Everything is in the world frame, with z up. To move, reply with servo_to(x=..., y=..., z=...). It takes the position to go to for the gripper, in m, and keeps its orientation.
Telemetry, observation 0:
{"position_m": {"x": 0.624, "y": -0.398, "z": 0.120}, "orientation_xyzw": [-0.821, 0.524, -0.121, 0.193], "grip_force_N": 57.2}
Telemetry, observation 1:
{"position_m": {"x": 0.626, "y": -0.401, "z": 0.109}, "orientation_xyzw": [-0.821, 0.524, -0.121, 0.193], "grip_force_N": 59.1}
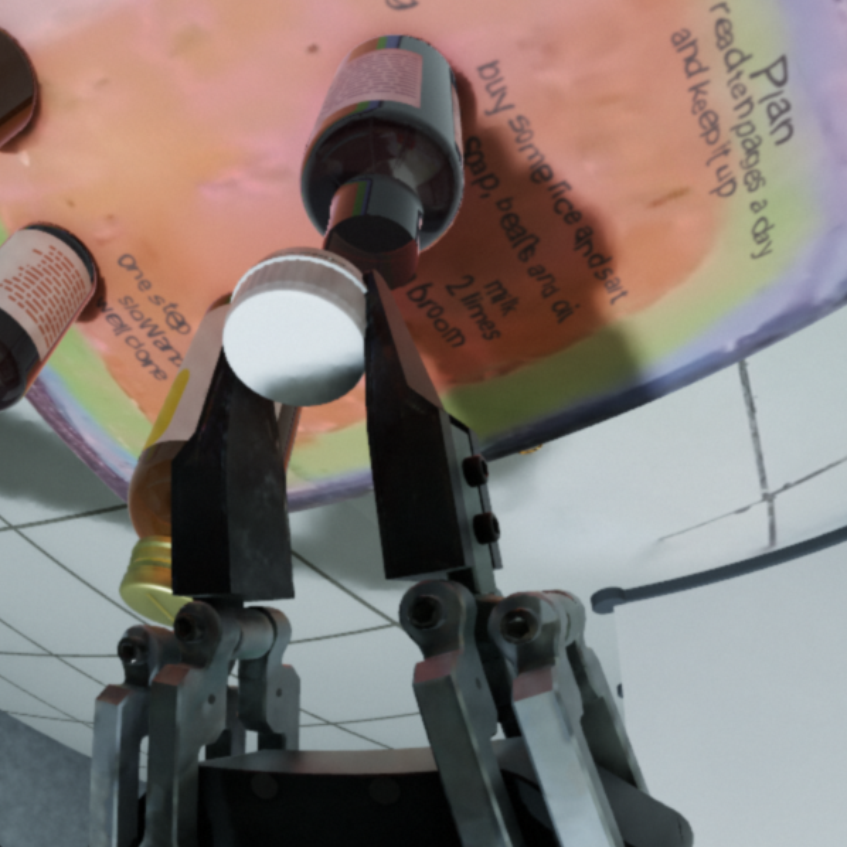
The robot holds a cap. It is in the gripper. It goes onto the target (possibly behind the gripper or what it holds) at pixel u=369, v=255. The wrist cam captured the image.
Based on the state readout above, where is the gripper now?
{"x": 0.626, "y": -0.401, "z": 0.109}
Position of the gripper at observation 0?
{"x": 0.624, "y": -0.398, "z": 0.120}
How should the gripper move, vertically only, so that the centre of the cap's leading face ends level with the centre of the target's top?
servo_to(x=0.626, y=-0.401, z=0.095)
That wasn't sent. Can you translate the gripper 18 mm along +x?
servo_to(x=0.644, y=-0.401, z=0.109)
